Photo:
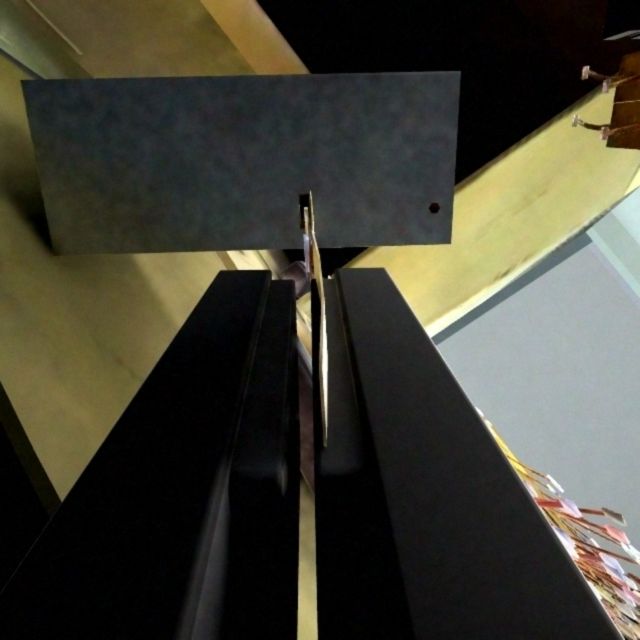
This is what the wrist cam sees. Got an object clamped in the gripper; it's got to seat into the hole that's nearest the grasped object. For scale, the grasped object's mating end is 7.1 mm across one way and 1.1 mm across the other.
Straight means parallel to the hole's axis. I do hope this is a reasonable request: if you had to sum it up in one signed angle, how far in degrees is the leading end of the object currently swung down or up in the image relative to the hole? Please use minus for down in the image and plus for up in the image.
+5°
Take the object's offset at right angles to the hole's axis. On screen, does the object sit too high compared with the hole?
No
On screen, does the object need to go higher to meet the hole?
Yes
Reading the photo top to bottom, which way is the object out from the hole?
Toward the bottom
